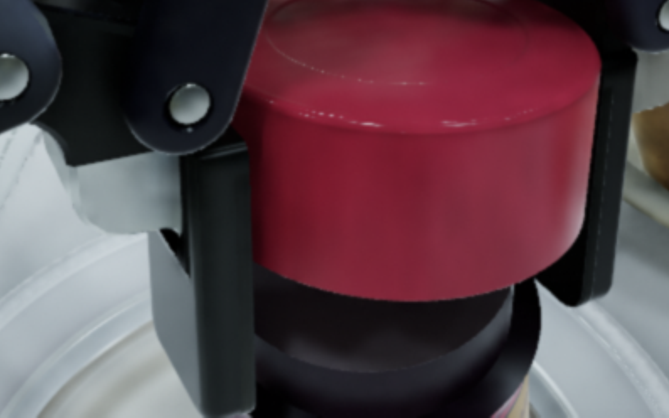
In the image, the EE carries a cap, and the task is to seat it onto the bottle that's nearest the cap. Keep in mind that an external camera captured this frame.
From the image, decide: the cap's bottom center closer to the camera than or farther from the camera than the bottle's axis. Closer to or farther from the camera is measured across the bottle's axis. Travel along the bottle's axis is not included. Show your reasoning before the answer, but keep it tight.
Bottom at (387, 184), bottle at (362, 242)
Gap along the axis ≈ 12.5 mm
Pushed straight on, it lands at (387, 249)
Its miss has a component of 7.2 px closer to the camera
Scale that way ≈ 5.45 px/mm
Offset = 7.2 / 5.45 = 1.3 mm
Answer: closer
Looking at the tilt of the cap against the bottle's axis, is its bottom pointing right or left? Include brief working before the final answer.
Bottom at (387, 184)
20 mm back along its center line: (393, 45)
If it were straight, that would be at (385, 65)
The difference has a component of 8.9 px right
At about 8.22 px/mm, that's 8.9 / 8.22 = 1.1 mm
Its tail end leans asin(1.1 / 20) = 3° that way, so its bottom points left
Answer: left
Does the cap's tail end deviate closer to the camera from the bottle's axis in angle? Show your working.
If it were straight, the cap would be seen about 45° from end-on
It's seen about 59° from end-on
Its tail end leans 59 - 45 = 14° farther from the camera, so its bottom points closer to the camera
Answer: no
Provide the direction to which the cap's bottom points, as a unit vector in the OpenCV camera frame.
[0.01, 0.93, 0.36]
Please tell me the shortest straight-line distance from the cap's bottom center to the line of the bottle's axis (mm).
3.8 mm
